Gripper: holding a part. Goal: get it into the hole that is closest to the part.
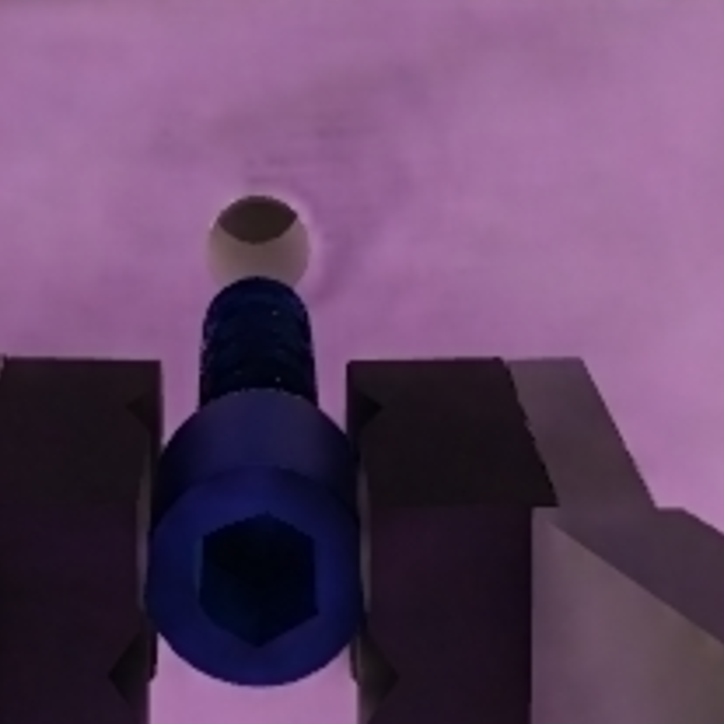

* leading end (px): [256, 326]
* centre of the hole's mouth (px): [258, 248]
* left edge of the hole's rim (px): [206, 250]
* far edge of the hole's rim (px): [260, 300]
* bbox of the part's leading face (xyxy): [202, 272, 311, 379]
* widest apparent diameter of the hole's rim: 103 px
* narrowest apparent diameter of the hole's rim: 101 px
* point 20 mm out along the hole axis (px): [262, 350]
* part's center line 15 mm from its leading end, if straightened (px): [260, 427]
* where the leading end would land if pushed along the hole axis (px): [253, 246]
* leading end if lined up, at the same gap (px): [261, 328]

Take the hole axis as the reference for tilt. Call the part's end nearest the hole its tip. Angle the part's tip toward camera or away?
away

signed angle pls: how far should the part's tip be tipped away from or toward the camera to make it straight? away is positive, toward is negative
+4°

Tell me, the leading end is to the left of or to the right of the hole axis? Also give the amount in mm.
0.4 mm left
